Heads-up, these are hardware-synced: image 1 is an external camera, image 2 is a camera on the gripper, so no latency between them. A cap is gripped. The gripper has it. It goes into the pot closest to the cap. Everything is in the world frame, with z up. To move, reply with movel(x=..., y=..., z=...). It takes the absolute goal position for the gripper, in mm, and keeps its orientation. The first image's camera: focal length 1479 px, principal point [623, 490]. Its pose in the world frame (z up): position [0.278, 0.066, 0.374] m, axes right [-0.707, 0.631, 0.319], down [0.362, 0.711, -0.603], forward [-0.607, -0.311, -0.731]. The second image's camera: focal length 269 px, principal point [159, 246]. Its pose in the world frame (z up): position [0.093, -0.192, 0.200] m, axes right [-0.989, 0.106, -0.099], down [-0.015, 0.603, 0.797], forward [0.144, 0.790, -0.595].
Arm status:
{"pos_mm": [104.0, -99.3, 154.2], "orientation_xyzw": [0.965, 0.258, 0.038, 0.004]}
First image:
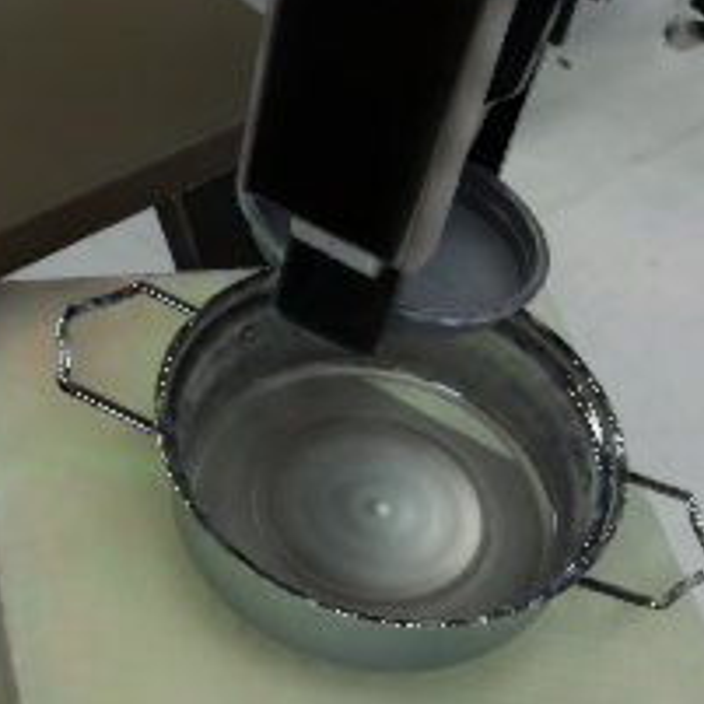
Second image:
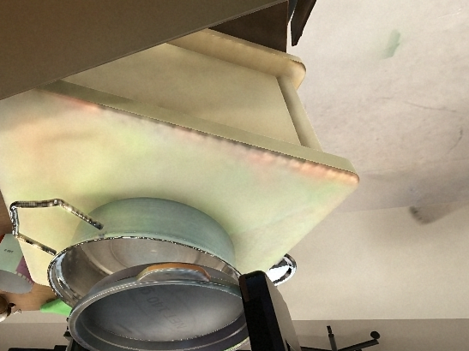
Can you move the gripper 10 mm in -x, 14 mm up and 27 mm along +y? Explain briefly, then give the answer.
Now at [104.0, -99.3, 154.2]
Move by [-10.0, 27.0, 14.0]
x: 104.0 - 10.0 = 94.0
y: -99.3 + 27.0 = -72.3
z: 154.2 + 14.0 = 168.2
Answer: movel(x=94.0, y=-72.3, z=168.2)
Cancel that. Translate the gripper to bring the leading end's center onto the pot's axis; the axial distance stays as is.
movel(x=117.5, y=-68.8, z=154.2)
